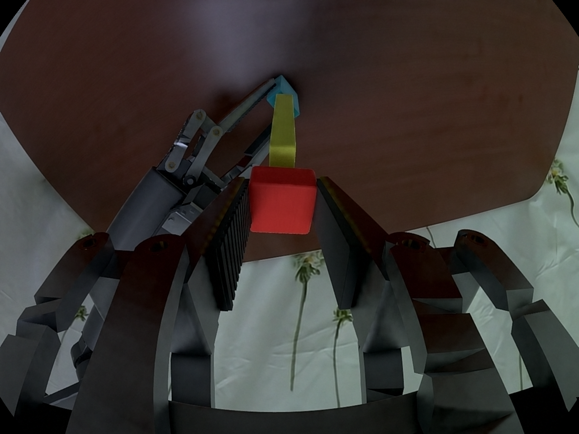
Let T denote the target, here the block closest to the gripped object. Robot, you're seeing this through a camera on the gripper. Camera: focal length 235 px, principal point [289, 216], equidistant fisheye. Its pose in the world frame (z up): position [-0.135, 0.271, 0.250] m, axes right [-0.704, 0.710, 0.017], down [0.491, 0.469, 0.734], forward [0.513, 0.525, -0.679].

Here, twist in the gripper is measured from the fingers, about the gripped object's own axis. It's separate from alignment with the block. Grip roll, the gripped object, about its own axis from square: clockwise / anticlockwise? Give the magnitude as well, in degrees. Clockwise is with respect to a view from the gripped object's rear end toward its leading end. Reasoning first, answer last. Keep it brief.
Across its leading end, its midline runs from [251, 190] to [310, 193]
Square in the fingers, that would run from [251, 191] to [310, 191]
So it's rolled about 4° clockwise
So: clockwise, 4°
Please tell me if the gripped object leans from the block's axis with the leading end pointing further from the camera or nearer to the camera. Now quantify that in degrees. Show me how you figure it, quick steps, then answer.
Leading end at [281, 191]
10 mm back along its center line: [281, 204]
If it were straight, that would be at [281, 205]
The difference has a component of 1.1 px nearer to the camera
At about 1.53 px/mm, that's 1.1 / 1.53 = 0.7 mm
Its rear end leans asin(0.7 / 10) = 4° that way, so its leading end points further from the camera
So: further, 4°
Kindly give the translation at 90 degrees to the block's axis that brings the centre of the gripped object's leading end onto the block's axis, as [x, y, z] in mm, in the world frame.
[-3.2, -2.9, 0.0]
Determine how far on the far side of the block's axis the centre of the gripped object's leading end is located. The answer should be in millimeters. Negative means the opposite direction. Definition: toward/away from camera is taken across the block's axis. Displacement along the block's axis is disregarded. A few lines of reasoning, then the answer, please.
Leading end at [281, 191], block at [281, 169]
Gap along the axis ≈ 12.6 mm
Pushed straight on, it lands at [281, 176]
Its miss has a component of 6.5 px further from the camera
Scale that way ≈ 1.5 px/mm
Offset = 6.5 / 1.5 = 4.3 mm
So: 4.3
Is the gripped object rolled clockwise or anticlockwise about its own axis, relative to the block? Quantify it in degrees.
clockwise, 2°
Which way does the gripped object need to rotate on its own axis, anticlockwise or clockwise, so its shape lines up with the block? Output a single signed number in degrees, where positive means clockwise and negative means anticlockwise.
-2
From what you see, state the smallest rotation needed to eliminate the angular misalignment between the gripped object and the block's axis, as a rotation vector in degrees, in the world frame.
[-2, 3, 0]
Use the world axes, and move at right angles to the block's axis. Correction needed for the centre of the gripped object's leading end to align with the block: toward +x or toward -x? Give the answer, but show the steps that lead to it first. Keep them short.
Move to the right ≈ 0.0 mm, along [-0.68, 0.73, 0.00]
Move further from the camera ≈ -4.3 mm, along [0.73, 0.68, 0.00]
x: 0.0 × -0.68 + -4.3 × 0.73 = -3.1 mm
So: -x
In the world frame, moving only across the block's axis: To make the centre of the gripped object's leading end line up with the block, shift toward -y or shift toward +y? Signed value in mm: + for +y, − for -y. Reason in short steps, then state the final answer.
Move to the right ≈ 0.0 mm, along [-0.68, 0.73, 0.00]
Move further from the camera ≈ -4.3 mm, along [0.73, 0.68, 0.00]
y: 0.0 × 0.73 + -4.3 × 0.68 = -2.9 mm
So: -2.9
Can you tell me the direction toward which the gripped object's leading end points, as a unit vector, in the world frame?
[0.06, 0.04, -1.00]
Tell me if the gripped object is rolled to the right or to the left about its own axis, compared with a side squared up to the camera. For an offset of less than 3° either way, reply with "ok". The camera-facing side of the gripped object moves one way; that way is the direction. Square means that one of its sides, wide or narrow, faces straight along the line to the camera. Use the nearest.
right
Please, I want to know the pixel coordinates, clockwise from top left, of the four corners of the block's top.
[269, 146], [296, 147], [292, 190], [268, 189]
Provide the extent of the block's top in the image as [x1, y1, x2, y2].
[268, 146, 296, 190]
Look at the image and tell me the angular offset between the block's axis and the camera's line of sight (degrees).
36°
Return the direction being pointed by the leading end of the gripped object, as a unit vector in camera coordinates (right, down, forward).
[-0.03, -0.69, 0.73]
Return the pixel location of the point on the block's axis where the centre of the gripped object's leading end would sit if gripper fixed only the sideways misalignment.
[281, 184]
